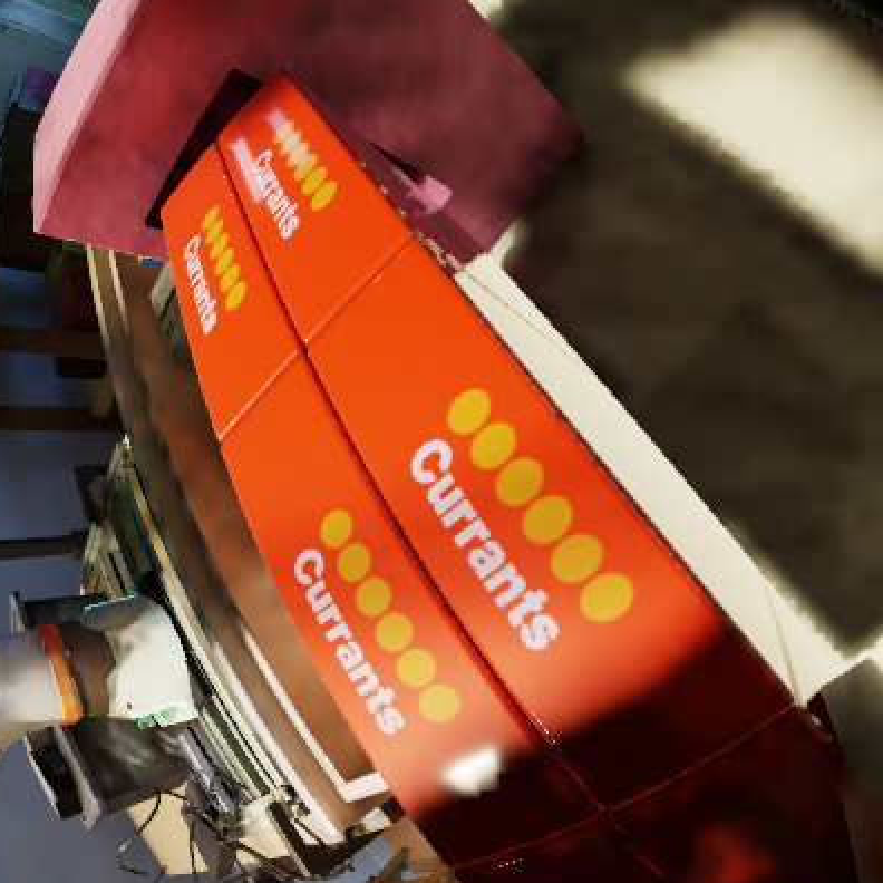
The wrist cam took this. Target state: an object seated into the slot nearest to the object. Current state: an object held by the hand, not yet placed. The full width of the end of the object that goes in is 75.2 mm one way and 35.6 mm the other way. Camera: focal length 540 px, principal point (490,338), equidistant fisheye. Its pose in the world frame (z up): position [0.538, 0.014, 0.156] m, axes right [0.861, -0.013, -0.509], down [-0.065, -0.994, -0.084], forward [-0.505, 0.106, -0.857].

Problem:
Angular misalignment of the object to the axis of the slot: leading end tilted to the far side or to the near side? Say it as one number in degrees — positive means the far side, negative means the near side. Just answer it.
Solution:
4

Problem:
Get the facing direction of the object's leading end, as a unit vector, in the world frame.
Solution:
[-0.67, 0.74, -0.09]

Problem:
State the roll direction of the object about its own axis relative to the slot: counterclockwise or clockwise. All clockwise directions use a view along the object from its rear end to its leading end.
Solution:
clockwise

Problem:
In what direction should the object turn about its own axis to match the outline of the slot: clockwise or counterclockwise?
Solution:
counterclockwise

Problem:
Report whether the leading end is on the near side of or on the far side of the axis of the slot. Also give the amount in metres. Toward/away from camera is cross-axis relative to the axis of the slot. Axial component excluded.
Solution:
0.0005 m to the near side

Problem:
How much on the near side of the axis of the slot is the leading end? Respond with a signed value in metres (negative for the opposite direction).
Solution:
0.0005

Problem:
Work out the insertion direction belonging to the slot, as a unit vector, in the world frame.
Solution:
[-0.69, 0.72, 0.00]

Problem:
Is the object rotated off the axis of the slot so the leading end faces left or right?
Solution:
right

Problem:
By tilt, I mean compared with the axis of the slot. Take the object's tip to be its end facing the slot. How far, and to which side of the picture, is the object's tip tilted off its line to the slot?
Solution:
4° to the right

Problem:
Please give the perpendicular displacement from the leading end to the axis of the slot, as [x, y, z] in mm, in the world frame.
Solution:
[-0.6, -0.6, -0.1]

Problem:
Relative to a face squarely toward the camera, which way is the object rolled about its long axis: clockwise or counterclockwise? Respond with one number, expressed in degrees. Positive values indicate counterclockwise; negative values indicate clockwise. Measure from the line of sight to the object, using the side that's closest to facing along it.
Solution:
17

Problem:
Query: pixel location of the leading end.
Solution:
(341,224)

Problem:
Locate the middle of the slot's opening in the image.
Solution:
(319,201)

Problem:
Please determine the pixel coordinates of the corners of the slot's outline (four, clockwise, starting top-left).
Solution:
(232,66), (454,191), (378,289), (143,224)

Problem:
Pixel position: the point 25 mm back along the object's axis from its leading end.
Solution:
(389,295)

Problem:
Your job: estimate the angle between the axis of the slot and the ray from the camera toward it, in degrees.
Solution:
42

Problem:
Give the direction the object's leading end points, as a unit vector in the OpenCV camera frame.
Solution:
[-0.54, -0.68, 0.49]

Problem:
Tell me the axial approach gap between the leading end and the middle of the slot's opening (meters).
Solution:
0.0113

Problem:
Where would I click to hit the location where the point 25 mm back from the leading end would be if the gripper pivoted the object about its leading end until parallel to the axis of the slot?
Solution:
(398,294)

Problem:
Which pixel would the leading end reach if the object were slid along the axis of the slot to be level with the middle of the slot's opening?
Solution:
(321,198)
